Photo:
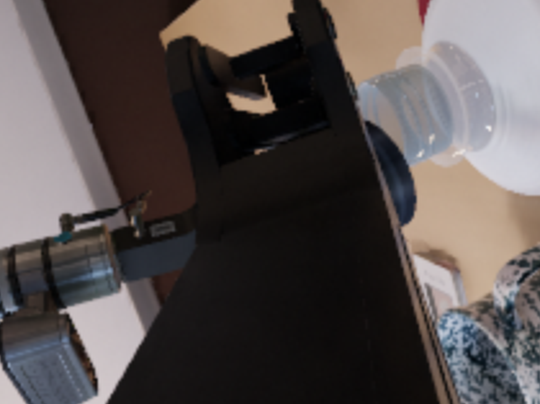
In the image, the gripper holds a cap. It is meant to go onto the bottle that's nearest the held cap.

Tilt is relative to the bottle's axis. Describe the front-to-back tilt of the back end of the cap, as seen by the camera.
Leaning toward the camera

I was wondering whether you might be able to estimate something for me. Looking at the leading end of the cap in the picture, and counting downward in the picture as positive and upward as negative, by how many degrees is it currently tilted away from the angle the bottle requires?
-5°

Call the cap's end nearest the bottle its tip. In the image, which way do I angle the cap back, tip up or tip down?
Tip down

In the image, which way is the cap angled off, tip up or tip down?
Tip up

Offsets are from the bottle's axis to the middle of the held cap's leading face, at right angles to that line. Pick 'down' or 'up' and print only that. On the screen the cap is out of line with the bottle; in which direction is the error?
down

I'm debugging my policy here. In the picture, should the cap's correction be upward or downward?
Upward

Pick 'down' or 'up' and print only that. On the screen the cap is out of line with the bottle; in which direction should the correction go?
up
